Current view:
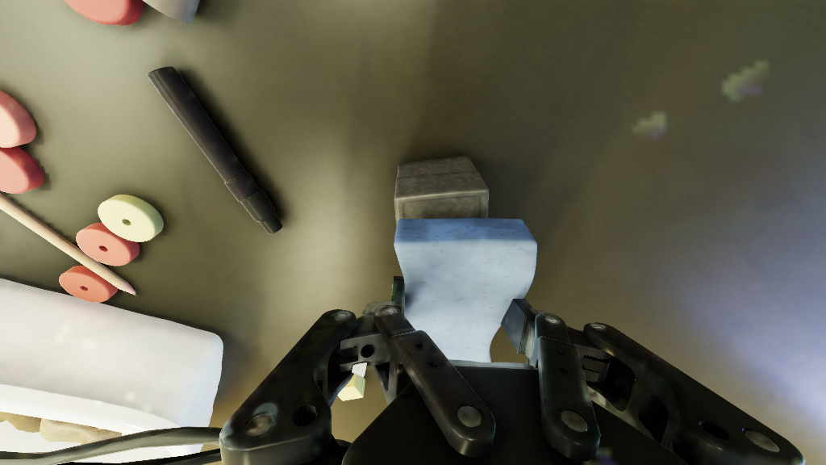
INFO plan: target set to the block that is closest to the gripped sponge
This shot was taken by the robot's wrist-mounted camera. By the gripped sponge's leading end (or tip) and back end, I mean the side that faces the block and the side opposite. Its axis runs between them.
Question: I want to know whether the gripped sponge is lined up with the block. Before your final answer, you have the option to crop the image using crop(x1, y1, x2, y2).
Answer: crop(310, 100, 580, 370)
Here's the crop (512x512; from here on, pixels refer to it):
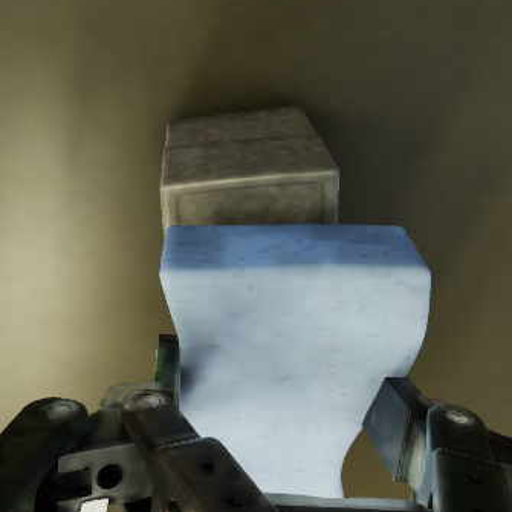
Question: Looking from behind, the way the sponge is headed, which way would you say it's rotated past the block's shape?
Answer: Clockwise.
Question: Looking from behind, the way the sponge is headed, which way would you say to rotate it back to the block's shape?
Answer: Counterclockwise.
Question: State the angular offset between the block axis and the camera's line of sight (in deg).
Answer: 44
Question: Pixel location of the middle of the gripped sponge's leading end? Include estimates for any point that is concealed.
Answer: (265, 358)
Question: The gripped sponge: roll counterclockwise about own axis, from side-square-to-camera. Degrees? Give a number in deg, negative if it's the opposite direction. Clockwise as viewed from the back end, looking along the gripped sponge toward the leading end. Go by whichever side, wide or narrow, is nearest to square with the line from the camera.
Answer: -13
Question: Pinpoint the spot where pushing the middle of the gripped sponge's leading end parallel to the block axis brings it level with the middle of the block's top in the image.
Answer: (262, 342)
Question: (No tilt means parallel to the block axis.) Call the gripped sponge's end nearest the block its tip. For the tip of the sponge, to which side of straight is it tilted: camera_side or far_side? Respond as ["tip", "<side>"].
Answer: ["tip", "camera_side"]
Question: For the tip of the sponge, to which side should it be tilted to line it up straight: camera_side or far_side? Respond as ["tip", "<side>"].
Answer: ["tip", "far_side"]
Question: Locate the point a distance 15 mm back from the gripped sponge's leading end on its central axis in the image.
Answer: (270, 396)
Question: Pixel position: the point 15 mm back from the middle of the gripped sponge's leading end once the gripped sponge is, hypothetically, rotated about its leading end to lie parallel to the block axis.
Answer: (271, 394)
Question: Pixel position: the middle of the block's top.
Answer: (255, 344)
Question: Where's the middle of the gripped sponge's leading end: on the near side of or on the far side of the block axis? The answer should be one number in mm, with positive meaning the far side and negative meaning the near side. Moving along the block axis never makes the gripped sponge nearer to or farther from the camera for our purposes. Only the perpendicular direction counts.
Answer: -0.2
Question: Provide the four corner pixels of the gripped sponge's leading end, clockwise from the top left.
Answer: (169, 210), (422, 225), (328, 455), (158, 448)
